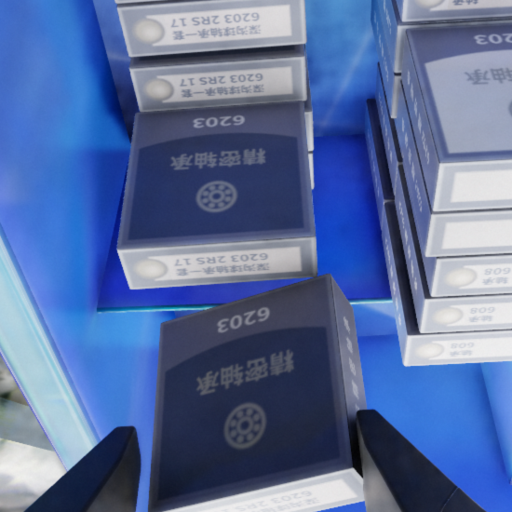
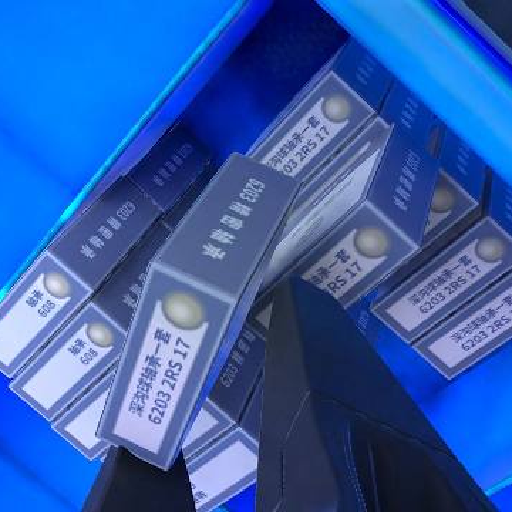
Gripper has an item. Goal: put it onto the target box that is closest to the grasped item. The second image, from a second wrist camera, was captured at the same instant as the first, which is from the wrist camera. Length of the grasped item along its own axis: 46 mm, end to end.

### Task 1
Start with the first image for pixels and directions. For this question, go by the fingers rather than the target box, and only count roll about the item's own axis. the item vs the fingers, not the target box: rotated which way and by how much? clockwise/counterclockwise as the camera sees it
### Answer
counterclockwise, 20°
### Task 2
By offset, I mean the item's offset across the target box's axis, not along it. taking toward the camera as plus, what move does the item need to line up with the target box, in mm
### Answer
-1.9 mm
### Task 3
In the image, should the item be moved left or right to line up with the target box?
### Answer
Left
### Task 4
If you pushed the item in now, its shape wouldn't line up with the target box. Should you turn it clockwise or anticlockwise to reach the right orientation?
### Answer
Turn it clockwise.
